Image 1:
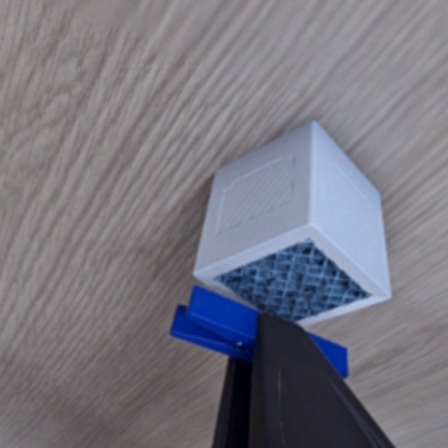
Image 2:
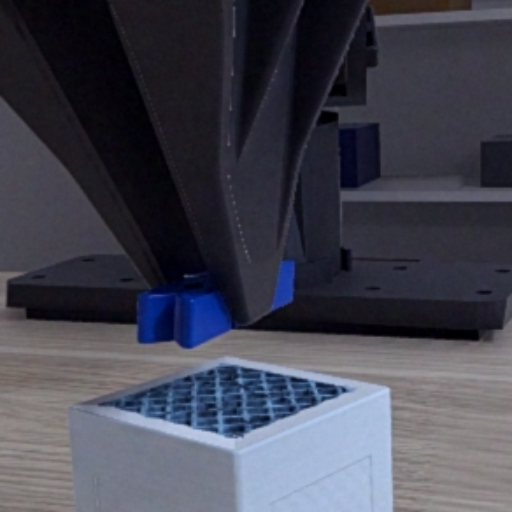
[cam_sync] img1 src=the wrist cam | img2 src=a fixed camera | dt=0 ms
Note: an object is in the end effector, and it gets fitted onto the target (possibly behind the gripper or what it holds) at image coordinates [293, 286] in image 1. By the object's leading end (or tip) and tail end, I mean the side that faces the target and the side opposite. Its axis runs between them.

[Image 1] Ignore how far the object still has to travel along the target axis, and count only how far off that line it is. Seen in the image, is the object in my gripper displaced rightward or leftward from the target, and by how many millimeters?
Leftward, 6 mm
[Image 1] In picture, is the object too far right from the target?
No
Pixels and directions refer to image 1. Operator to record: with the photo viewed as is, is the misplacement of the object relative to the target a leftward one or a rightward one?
Leftward
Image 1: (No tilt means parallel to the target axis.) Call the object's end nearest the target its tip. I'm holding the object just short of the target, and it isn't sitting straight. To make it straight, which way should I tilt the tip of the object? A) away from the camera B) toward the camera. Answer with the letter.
B
